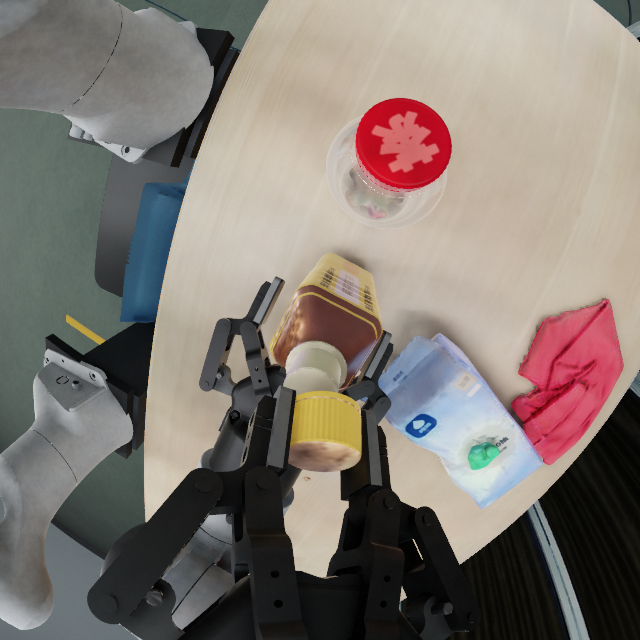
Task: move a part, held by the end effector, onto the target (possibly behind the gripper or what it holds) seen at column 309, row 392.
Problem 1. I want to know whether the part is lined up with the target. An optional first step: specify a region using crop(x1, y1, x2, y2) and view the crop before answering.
crop(250, 340, 390, 480)
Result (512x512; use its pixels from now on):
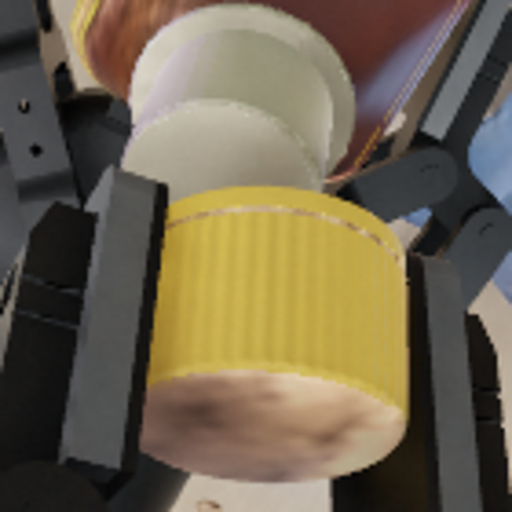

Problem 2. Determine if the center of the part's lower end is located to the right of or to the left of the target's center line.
Right

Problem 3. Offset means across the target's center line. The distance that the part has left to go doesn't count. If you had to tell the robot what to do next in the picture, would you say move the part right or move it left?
I'd say move it left.

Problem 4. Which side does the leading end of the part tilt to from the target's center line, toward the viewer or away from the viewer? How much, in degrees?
Toward, 20.9°

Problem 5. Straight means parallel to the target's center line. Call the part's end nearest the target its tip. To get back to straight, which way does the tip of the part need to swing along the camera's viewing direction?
Away from the camera

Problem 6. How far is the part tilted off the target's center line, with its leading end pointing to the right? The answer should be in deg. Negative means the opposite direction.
-7.5

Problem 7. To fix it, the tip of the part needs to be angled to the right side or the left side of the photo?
It needs to be angled to the right side.
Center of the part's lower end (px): (268, 263)
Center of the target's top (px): (218, 191)
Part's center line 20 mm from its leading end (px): (260, 417)
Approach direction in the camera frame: [0.12, -0.34, 0.93]
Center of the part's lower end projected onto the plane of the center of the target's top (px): (277, 216)
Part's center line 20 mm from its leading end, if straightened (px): (247, 374)
